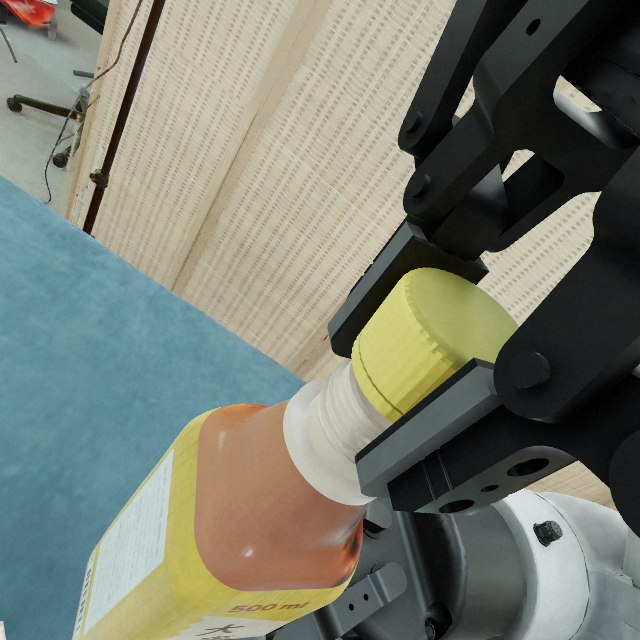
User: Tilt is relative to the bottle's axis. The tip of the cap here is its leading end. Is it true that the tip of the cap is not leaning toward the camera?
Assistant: Yes
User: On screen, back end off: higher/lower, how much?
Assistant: Higher, 5°
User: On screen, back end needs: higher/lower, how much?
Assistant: Lower, 5°
